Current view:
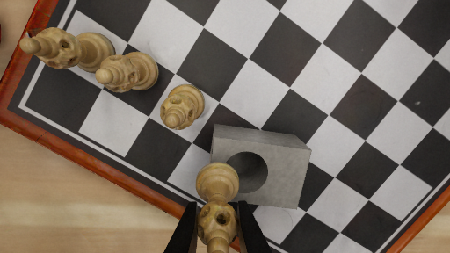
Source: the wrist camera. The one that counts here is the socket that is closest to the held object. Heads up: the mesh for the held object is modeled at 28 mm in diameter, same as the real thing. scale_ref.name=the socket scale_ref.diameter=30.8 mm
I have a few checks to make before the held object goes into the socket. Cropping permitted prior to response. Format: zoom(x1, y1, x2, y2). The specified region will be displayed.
zoom(140, 63, 330, 253)
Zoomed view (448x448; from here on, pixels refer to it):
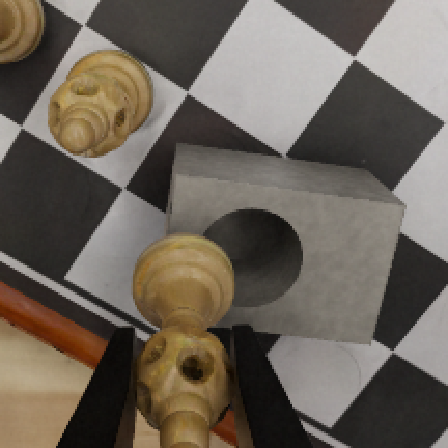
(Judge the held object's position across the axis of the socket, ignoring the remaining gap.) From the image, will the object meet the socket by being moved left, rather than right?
No
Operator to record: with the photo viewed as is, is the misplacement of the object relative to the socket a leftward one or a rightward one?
Leftward
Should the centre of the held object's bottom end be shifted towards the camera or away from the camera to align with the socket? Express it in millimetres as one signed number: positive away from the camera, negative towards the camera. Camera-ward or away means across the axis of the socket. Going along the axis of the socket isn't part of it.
-0.1
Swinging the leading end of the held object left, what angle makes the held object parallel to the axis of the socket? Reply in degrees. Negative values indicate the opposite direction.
+1
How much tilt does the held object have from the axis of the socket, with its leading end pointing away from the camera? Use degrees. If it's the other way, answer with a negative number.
-5
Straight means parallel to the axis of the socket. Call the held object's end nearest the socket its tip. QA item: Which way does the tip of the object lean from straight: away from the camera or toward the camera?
The tip leans 5° toward the camera.
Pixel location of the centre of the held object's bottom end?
(183, 274)
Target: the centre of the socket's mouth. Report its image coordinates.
(249, 259)
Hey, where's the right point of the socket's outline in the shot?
(302, 251)
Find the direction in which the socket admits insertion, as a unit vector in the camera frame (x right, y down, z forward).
[-0.03, -0.25, 0.97]
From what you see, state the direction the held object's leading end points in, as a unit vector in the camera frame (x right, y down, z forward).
[-0.02, -0.33, 0.95]
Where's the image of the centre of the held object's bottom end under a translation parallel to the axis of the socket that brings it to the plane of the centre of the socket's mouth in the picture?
(183, 268)
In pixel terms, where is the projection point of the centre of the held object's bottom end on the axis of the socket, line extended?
(251, 265)
